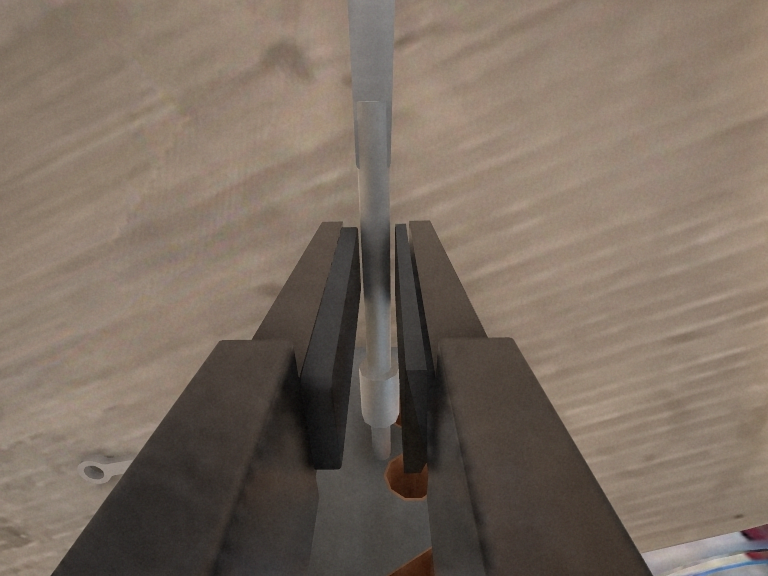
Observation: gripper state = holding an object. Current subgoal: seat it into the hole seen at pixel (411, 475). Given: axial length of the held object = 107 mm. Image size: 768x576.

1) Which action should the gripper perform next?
Tilt the object's tail end 6 deg away from the camera, pivoting on its leading end. Shift the object 7.9 mm right and 5.6 mm toward the camera. Then slide it straight in.
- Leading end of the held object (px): x=381, y=452
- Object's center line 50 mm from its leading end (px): x=377, y=291
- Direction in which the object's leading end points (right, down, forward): [0.01, 0.87, 0.50]
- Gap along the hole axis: 1.4 mm
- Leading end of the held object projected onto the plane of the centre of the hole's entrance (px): x=381, y=456
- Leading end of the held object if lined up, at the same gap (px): x=411, y=471
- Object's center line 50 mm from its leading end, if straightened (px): x=379, y=279
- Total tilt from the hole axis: 6 deg
